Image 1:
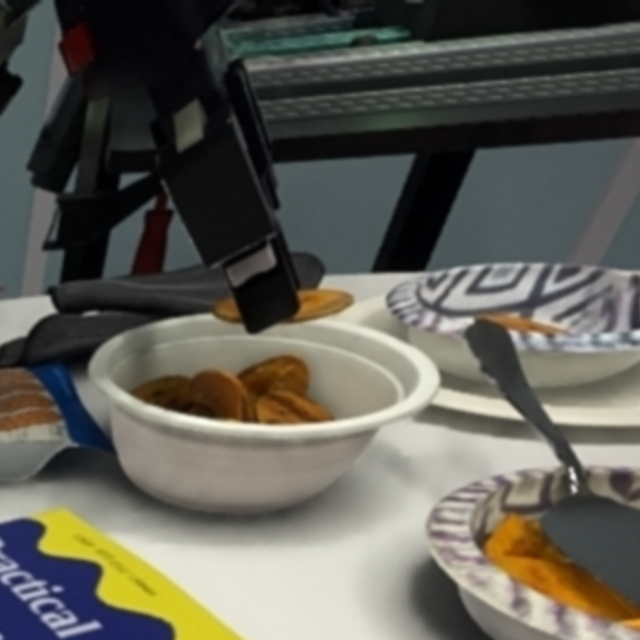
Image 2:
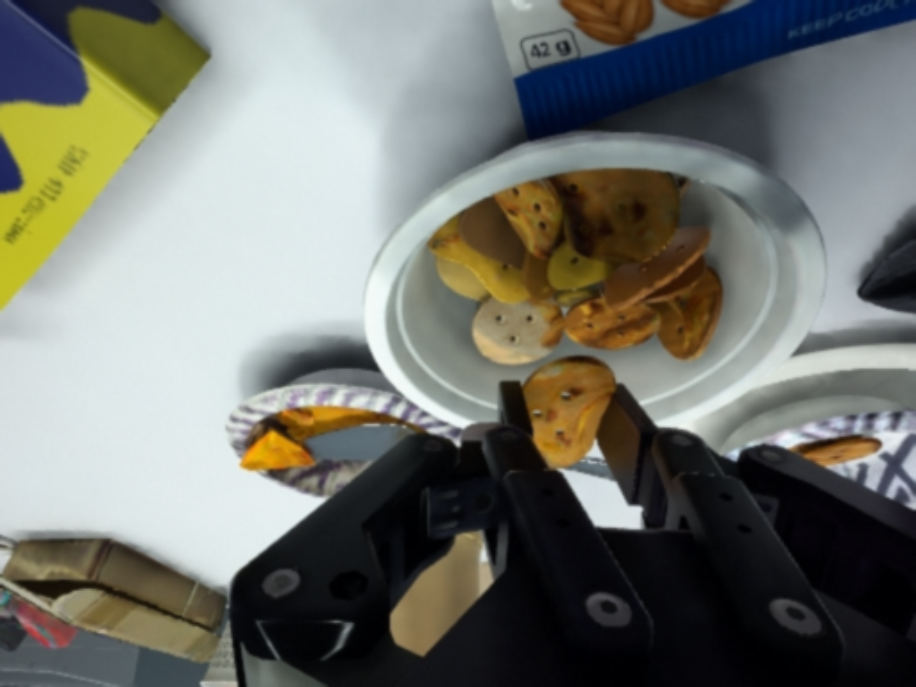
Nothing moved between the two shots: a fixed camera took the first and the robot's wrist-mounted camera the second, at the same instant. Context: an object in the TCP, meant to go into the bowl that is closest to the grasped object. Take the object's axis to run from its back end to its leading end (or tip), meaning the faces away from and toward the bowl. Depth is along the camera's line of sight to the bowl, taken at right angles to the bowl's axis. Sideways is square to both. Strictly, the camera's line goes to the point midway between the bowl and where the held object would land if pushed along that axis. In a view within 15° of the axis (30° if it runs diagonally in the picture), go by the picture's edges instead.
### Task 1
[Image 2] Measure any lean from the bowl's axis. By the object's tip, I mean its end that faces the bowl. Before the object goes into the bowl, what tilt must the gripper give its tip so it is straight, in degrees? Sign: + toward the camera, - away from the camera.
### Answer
+8°

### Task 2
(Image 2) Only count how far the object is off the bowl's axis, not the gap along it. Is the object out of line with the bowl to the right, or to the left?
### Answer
left

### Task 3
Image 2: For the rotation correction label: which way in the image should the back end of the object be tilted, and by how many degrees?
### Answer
Right, 3°
